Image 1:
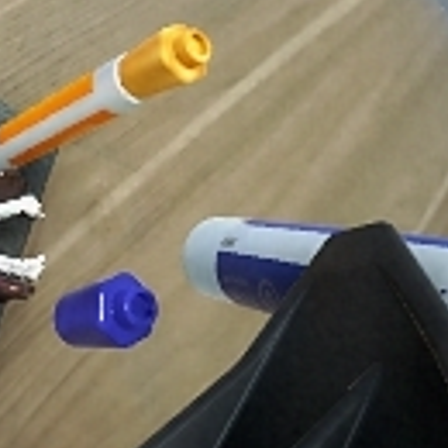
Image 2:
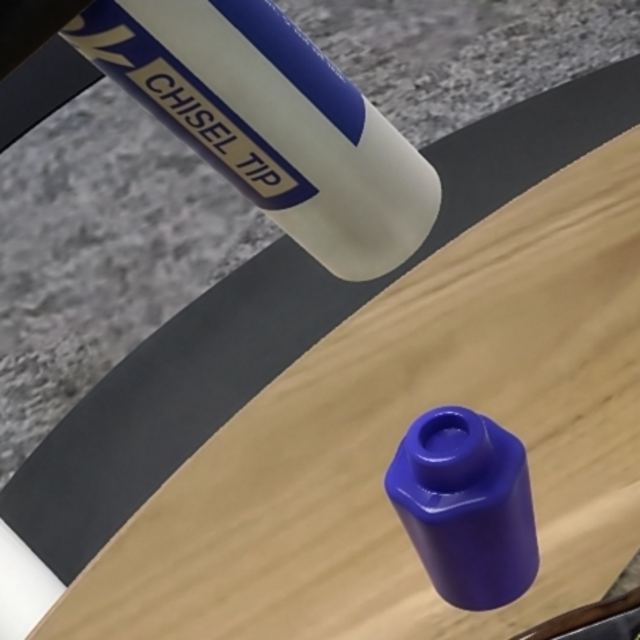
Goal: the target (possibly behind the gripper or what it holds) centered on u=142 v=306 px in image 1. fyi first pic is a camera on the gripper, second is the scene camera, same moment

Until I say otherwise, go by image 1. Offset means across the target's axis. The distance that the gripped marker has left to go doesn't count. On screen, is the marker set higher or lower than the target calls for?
higher
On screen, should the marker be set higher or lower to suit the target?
lower
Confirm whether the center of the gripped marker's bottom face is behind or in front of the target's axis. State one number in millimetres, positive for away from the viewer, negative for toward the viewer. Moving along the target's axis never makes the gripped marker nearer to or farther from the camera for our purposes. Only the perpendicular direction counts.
-2
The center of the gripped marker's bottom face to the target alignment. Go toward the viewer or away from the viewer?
Away
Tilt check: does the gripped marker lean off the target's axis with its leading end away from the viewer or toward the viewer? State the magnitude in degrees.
Away, 20°
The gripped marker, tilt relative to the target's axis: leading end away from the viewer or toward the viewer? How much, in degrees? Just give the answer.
Away, 20°
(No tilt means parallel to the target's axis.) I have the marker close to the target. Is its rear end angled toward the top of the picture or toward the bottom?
Bottom
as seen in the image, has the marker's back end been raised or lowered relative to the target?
it's been lowered.
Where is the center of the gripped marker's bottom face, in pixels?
[217, 257]
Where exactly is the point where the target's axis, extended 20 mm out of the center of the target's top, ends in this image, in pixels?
[197, 296]
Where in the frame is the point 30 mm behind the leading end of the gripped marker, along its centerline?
[291, 270]
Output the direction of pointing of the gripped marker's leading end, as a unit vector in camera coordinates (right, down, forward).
[-0.40, -0.18, 0.90]
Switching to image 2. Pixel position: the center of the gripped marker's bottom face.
[381, 219]
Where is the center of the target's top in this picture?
[443, 433]
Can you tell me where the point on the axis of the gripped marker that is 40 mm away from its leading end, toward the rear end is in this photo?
[168, 16]
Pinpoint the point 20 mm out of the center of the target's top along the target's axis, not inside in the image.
[410, 322]
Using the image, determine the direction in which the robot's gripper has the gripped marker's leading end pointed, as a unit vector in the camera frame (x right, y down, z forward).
[0.58, 0.40, 0.71]
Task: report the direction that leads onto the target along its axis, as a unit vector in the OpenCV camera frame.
[0.26, 0.64, 0.72]
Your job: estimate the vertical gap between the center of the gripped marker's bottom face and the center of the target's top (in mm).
30 mm
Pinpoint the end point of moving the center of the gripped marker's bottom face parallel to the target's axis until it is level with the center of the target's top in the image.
[434, 393]
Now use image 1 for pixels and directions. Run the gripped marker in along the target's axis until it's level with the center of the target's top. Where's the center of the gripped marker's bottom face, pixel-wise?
[131, 277]
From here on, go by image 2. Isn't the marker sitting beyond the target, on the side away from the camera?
Yes
